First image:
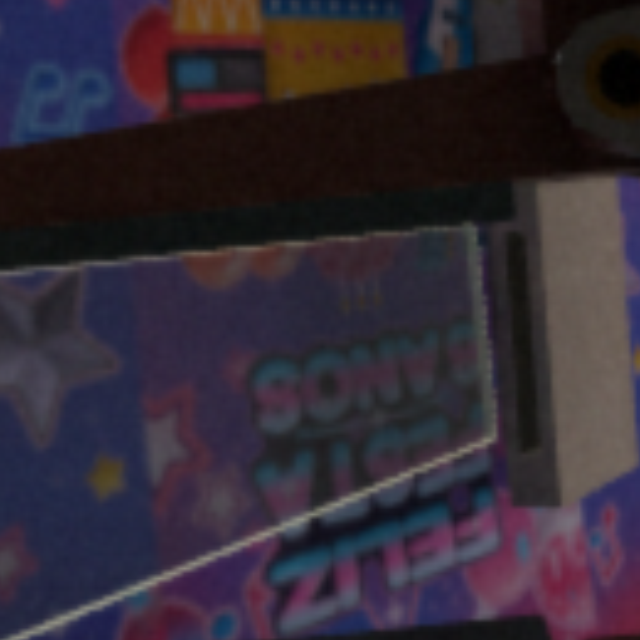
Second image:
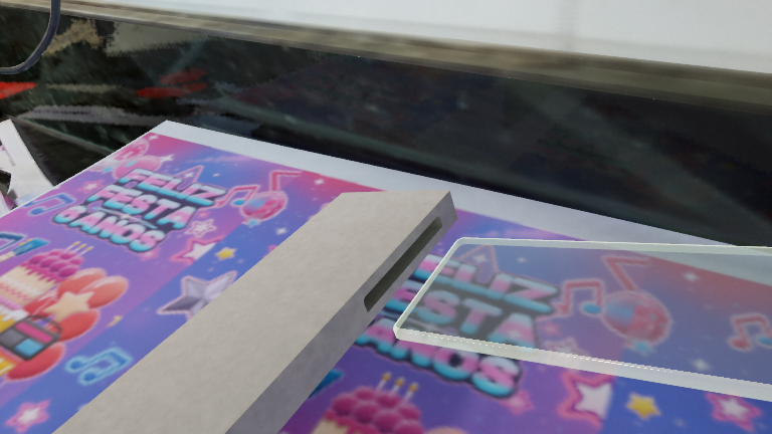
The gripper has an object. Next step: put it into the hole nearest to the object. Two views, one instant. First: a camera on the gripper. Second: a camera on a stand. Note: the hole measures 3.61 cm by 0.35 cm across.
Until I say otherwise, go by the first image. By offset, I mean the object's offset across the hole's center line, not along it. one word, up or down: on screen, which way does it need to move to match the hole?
down
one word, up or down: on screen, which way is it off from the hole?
up
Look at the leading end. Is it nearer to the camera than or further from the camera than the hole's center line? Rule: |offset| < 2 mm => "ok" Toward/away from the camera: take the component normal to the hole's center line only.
Further
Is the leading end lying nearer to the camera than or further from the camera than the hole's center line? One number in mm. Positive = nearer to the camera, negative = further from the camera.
-3.5
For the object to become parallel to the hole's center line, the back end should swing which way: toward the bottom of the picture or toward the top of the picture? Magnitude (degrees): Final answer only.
1 degree up
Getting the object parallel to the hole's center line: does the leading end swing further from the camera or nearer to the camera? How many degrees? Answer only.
1 degree further
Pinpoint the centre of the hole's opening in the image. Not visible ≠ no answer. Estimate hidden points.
[522, 343]
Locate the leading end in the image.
[482, 329]
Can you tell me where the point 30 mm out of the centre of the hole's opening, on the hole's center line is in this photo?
[439, 364]
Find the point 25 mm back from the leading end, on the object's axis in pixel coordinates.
[407, 348]
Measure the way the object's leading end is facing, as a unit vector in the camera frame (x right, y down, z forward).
[0.46, -0.02, 0.89]
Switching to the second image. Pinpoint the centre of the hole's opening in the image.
[406, 259]
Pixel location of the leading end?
[427, 282]
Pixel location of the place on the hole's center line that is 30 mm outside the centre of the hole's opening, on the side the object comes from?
[527, 266]
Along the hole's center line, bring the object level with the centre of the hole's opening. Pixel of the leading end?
[405, 280]
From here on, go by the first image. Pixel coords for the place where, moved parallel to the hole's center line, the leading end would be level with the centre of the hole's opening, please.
[498, 326]
